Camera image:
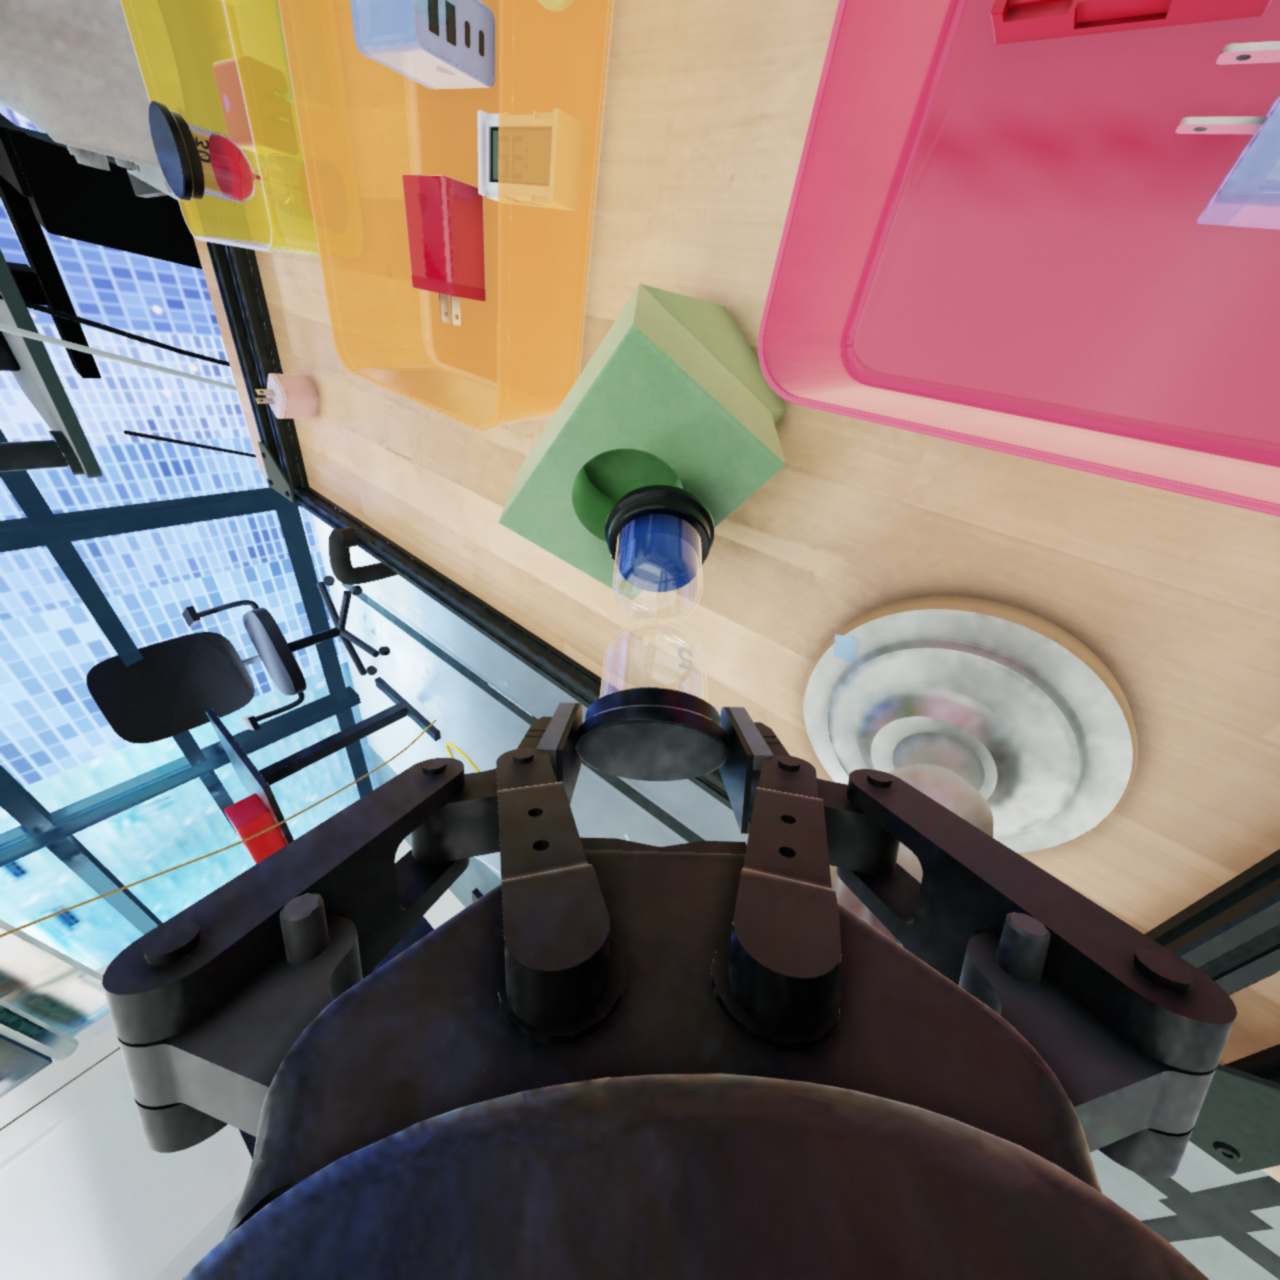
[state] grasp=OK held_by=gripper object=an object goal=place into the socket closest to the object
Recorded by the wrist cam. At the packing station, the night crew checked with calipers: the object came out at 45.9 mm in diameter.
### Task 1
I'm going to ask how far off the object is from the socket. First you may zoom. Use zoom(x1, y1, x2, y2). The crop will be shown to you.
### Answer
zoom(440, 380, 880, 820)
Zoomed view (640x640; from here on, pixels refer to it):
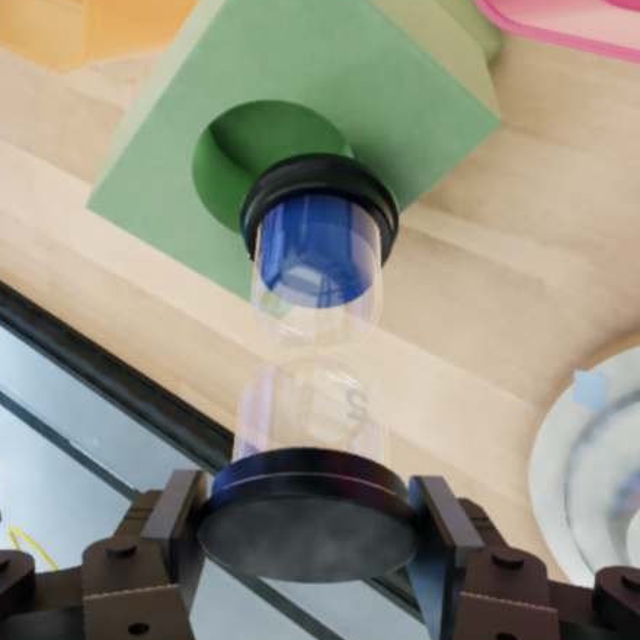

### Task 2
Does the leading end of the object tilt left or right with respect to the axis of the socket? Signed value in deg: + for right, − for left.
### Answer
0

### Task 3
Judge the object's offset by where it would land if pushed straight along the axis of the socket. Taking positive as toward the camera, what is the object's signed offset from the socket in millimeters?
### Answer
-7 mm

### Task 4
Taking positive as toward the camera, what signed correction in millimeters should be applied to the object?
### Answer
+7 mm

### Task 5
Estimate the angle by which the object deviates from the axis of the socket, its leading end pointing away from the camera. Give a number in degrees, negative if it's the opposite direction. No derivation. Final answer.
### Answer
-4

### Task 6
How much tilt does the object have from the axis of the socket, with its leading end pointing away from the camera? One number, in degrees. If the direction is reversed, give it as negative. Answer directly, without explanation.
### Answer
-4
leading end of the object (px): (319, 217)
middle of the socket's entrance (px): (273, 177)
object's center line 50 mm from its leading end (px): (314, 350)
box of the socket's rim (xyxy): [192, 99, 355, 242]
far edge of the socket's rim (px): (271, 242)
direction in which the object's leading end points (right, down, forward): [0.05, -0.81, 0.59]
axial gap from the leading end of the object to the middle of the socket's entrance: 8 mm
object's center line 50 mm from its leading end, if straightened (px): (315, 342)
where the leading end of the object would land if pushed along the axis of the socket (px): (319, 200)
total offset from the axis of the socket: 16 mm
